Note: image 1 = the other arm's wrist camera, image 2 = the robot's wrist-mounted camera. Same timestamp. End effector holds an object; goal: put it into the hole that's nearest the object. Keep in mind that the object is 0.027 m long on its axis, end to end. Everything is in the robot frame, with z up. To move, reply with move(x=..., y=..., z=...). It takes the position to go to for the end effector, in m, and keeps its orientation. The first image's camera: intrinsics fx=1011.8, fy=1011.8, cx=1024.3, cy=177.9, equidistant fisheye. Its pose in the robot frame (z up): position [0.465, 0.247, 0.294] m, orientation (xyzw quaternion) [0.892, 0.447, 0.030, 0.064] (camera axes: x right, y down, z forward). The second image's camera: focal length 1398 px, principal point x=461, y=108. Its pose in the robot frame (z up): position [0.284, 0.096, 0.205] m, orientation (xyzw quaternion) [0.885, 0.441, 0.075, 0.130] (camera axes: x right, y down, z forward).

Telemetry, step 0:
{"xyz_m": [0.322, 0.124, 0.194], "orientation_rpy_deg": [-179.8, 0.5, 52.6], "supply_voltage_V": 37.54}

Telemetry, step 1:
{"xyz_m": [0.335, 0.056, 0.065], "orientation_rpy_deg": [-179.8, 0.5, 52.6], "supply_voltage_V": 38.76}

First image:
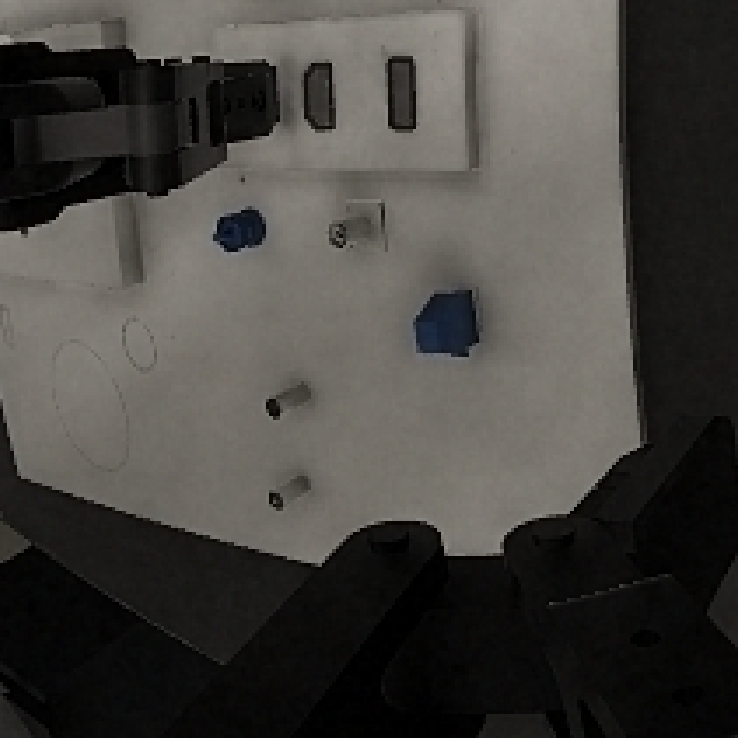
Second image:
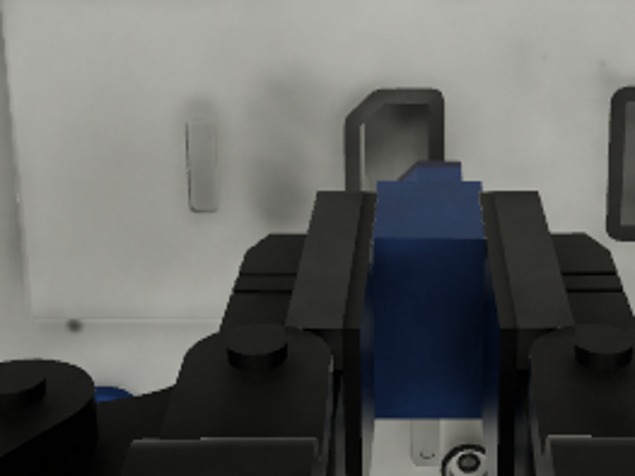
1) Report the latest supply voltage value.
38.76 V
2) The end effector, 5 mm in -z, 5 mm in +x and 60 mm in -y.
move(x=0.340, y=-0.004, z=0.060)
